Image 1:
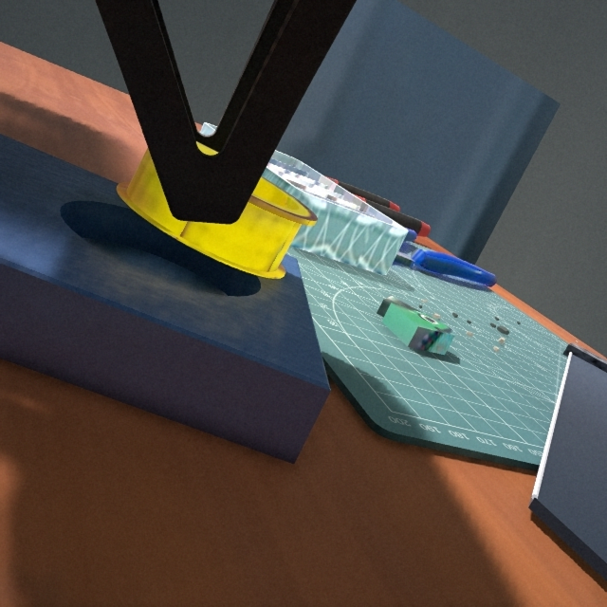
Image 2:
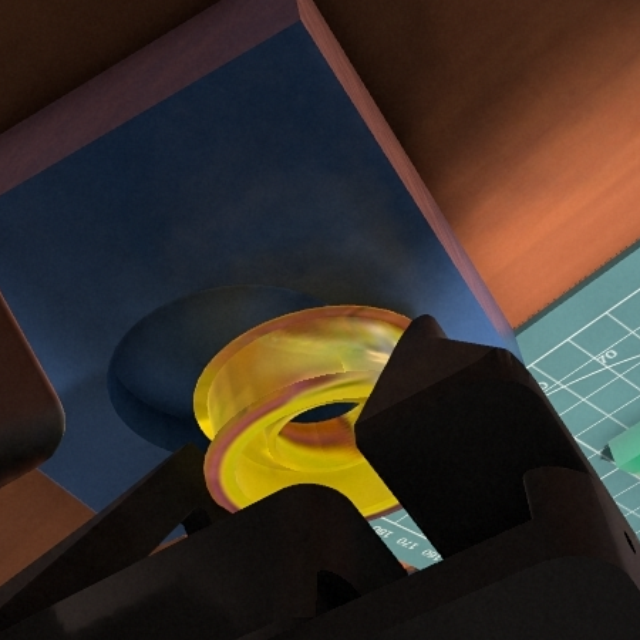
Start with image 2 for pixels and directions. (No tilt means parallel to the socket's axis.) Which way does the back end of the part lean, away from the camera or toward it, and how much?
Away from the camera, 4 degrees.
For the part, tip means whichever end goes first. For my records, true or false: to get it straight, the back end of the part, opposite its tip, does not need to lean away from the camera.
True
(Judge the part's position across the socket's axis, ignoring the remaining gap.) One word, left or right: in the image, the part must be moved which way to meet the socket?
left
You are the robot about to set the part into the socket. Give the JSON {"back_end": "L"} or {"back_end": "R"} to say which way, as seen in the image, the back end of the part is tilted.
{"back_end": "R"}
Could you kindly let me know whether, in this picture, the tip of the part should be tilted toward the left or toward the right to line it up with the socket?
The tip should be tilted toward the right.
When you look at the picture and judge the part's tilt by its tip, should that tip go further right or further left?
The tip should go further right.
